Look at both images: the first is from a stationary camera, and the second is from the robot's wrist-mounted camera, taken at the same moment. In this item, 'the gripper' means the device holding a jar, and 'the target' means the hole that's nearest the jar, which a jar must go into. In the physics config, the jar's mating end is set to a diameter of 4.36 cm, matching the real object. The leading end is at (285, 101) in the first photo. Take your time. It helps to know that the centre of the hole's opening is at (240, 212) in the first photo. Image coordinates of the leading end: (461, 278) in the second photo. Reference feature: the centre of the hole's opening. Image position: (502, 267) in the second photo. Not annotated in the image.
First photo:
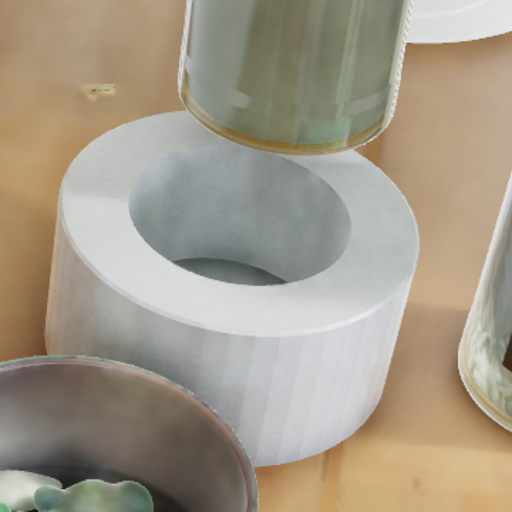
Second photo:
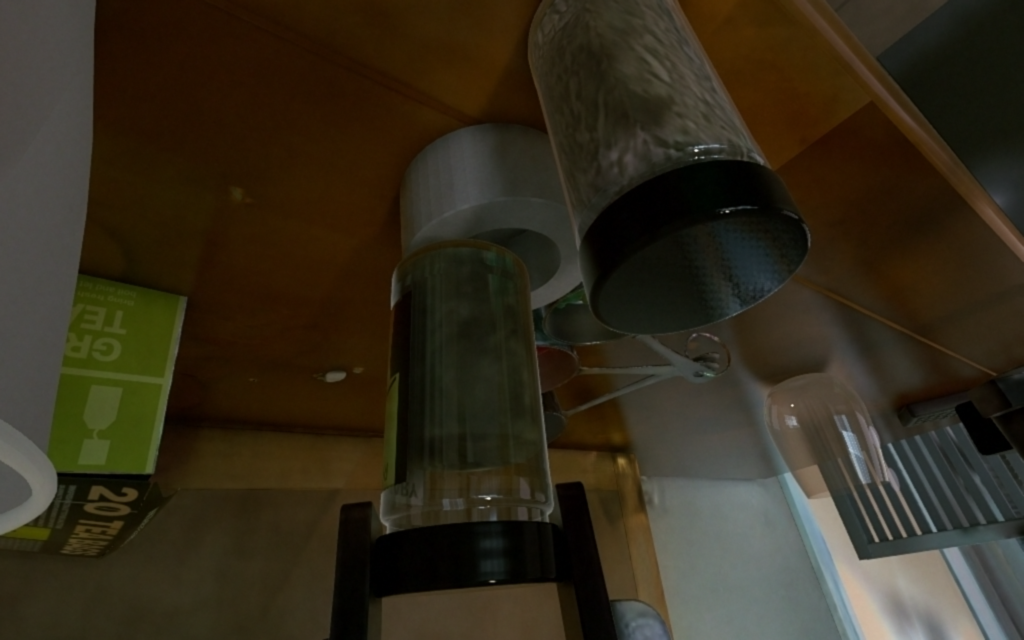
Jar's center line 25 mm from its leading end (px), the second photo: (463, 346)
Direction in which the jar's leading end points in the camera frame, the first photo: [-0.08, 0.80, 0.60]
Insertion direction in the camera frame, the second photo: [-0.14, -0.86, 0.49]
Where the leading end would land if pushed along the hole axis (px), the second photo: (458, 245)
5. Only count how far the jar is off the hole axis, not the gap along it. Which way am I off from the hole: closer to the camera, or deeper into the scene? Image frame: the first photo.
Deeper into the scene.
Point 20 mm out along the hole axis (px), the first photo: (255, 130)
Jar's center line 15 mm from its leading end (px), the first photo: (294, 36)
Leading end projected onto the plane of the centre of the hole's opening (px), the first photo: (274, 156)
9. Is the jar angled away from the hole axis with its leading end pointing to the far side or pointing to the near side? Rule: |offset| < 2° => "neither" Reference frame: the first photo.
Near side
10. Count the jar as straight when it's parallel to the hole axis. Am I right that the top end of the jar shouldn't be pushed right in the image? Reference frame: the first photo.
No
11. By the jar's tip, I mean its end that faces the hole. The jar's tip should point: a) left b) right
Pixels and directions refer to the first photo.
a
